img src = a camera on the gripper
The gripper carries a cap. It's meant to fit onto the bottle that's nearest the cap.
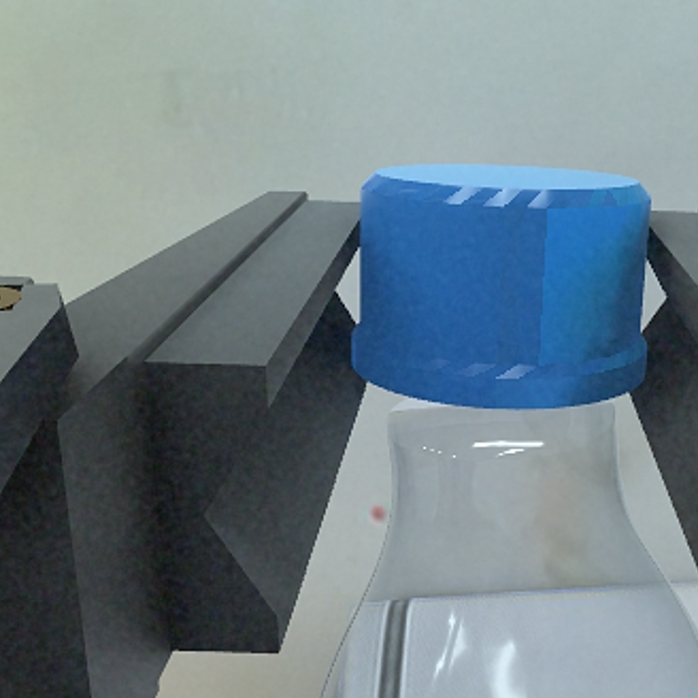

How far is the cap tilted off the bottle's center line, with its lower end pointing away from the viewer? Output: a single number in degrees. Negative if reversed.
+0.9
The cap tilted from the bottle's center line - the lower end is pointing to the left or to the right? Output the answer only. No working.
Left
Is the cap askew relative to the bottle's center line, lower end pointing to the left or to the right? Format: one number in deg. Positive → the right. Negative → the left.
-6.4
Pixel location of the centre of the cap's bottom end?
[498, 362]
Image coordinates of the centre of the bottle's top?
[500, 410]
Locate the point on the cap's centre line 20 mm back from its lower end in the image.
[505, 183]
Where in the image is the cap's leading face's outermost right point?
[643, 367]
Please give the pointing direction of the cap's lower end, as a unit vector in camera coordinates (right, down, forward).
[-0.03, 0.97, 0.26]
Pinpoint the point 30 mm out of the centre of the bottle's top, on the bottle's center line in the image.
[480, 141]
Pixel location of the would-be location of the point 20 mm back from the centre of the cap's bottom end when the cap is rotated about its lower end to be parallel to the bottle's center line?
[485, 183]
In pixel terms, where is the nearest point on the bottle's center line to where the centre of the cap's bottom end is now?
[496, 363]
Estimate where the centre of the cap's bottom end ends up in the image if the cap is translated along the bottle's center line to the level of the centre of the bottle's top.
[501, 408]
